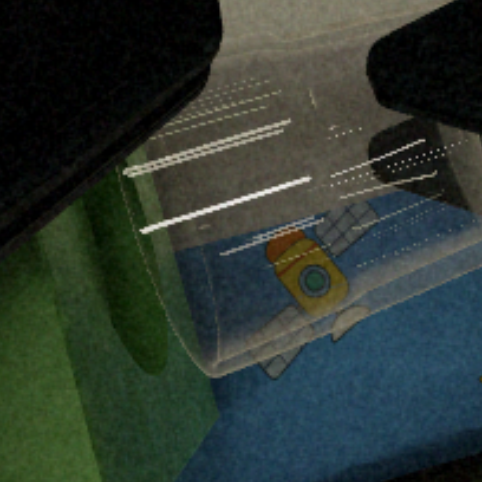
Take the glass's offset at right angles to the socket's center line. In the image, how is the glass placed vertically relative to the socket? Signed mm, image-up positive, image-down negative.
-4.9 mm

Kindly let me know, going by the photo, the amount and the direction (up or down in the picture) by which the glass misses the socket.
Down, 4.9 mm

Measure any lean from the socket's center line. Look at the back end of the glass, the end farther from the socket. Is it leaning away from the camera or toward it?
Toward it
